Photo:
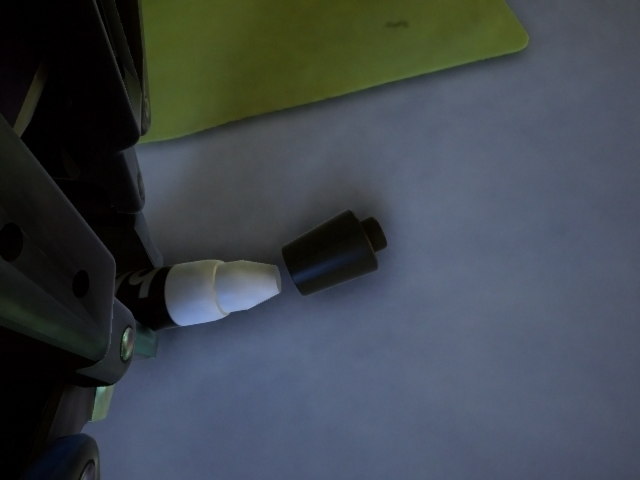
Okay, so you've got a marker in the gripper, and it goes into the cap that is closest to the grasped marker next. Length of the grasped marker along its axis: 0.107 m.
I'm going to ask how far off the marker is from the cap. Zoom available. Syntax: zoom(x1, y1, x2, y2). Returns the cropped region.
zoom(110, 190, 320, 400)
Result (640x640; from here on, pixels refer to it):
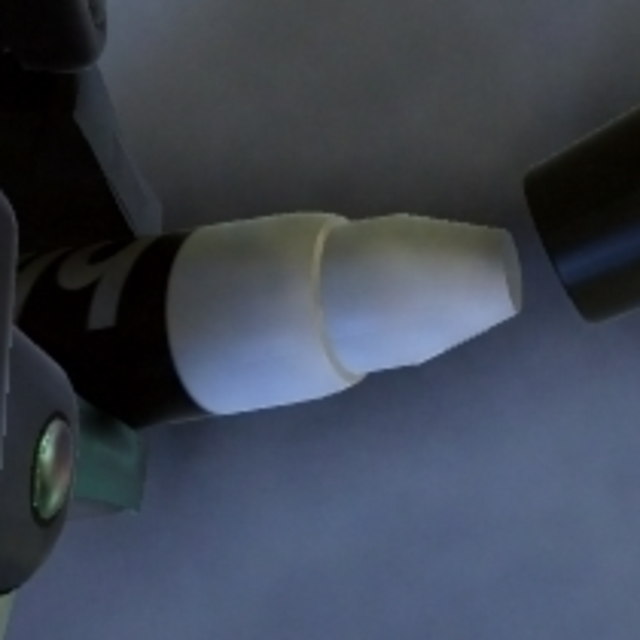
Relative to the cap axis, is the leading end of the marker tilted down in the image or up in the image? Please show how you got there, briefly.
Leading end at (512, 271)
30 mm back along its center line: (207, 320)
If it were straight, that would be at (231, 402)
The difference has a component of 83.9 px up in the image
At about 10.35 px/mm, that's 83.9 / 10.35 = 8.1 mm
Its tail end leans asin(8.1 / 30) = 16° that way, so its leading end points down in the image
Answer: down
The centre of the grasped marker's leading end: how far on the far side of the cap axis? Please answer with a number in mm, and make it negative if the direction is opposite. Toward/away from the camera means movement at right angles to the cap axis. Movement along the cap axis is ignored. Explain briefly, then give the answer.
Leading end at (512, 271), cap at (559, 248)
Gap along the axis ≈ 5.0 mm
Pushed straight in, it lands at (559, 249)
Its miss has a component of 0.0 px closer to the camera
Scale that way ≈ 1.54 px/mm
Offset = 0.0 / 1.54 = 0.0 mm
Answer: 0.0
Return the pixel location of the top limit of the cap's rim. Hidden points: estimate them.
(527, 178)
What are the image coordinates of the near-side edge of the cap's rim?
(547, 253)
